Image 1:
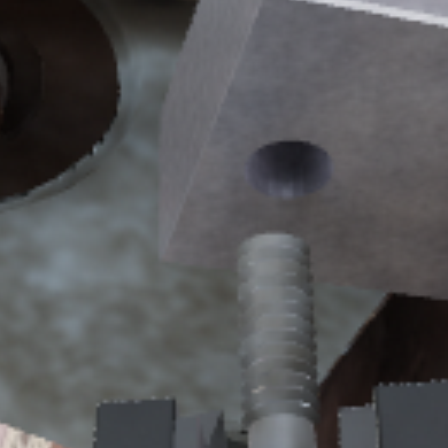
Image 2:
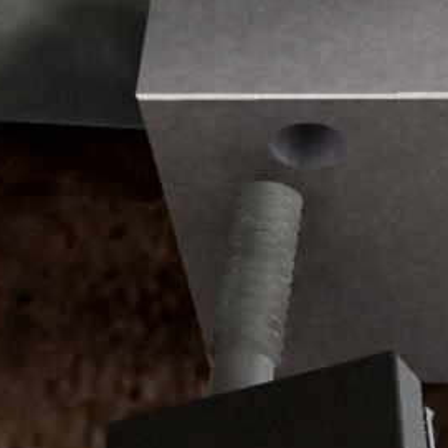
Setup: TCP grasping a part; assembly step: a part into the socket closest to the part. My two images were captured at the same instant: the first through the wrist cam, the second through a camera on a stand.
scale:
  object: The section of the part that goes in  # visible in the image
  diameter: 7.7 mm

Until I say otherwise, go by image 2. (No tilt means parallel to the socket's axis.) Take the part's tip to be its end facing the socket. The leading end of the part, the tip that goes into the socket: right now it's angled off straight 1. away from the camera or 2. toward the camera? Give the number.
2

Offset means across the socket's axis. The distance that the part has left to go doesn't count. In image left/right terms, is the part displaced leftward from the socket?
Yes

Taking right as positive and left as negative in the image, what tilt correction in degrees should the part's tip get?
-4°

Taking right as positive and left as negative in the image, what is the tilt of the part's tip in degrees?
4°
